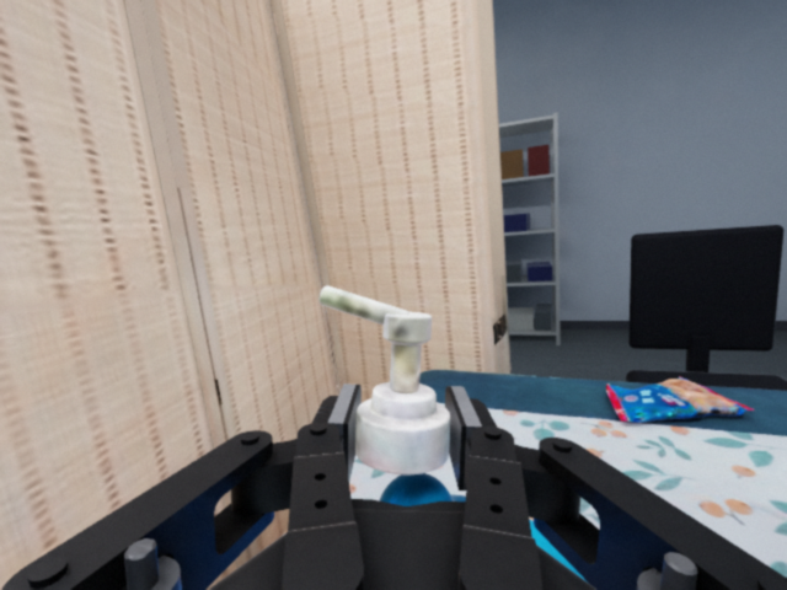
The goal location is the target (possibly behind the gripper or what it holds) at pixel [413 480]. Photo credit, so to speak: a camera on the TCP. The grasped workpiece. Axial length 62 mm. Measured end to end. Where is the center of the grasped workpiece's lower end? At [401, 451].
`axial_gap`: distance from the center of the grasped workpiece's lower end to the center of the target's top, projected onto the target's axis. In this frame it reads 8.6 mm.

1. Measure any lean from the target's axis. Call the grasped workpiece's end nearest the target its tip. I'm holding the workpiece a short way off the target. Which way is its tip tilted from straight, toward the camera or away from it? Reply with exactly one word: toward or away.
toward
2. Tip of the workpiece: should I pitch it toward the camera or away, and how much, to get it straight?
Away, 7°
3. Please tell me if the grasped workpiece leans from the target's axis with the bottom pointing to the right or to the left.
left
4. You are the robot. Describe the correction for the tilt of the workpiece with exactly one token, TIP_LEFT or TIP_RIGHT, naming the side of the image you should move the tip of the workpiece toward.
TIP_RIGHT
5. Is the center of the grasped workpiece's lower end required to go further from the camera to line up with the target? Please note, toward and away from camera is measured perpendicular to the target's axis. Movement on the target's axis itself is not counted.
no
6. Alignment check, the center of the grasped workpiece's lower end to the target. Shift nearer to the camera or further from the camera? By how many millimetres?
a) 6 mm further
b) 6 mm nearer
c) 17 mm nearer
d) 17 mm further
b
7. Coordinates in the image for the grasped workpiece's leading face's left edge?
[354, 449]
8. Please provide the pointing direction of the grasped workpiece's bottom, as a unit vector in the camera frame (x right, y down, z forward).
[-0.05, 1.00, 0.06]
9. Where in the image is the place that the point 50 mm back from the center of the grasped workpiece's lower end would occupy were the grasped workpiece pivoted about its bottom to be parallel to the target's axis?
[389, 325]
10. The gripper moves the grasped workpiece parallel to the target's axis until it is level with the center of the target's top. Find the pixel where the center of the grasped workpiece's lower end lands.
[403, 471]
